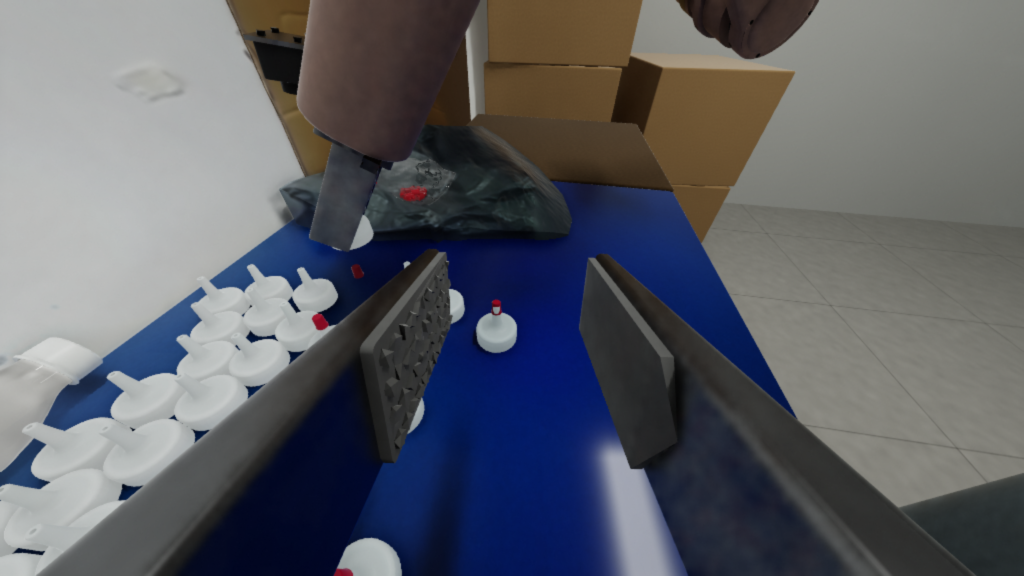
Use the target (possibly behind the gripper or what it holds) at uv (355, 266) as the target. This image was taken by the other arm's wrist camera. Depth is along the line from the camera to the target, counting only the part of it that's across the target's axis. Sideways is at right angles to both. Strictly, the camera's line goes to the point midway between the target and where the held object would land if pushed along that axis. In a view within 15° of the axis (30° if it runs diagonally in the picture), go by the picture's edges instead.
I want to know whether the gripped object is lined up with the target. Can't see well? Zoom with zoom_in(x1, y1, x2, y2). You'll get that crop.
zoom_in(300, 210, 400, 310)
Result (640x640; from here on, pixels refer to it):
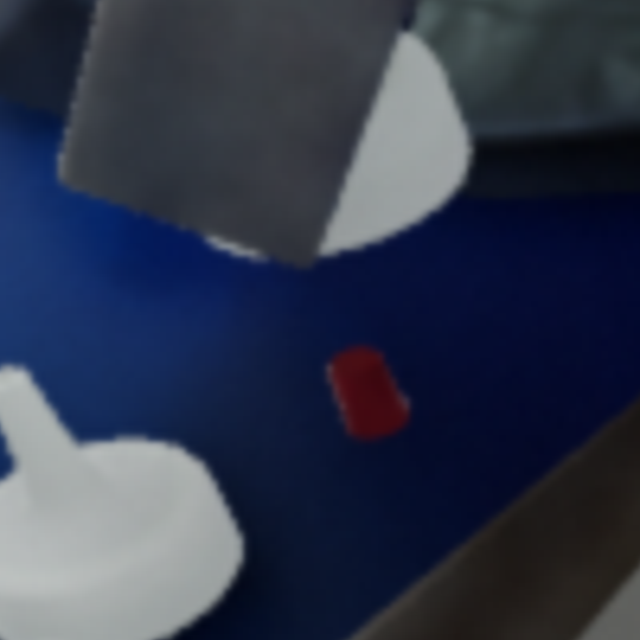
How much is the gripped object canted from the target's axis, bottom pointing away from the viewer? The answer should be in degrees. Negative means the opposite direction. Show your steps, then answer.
Bottom at (332, 178)
10 mm back along its center line: (301, 110)
If it were straight, that would be at (305, 108)
The difference has a component of 0.7 px toward the viewer
At about 4.07 px/mm, that's 0.7 / 4.07 = 0.2 mm
Its tail end leans asin(0.2 / 10) = 1° that way, so its bottom points away from the viewer
=> +1
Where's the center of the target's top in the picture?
(353, 361)
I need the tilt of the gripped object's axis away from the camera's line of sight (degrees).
60
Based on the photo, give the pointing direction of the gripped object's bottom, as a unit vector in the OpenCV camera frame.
[0.00, 0.71, 0.70]
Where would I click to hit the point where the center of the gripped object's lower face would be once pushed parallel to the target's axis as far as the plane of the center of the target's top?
(398, 344)
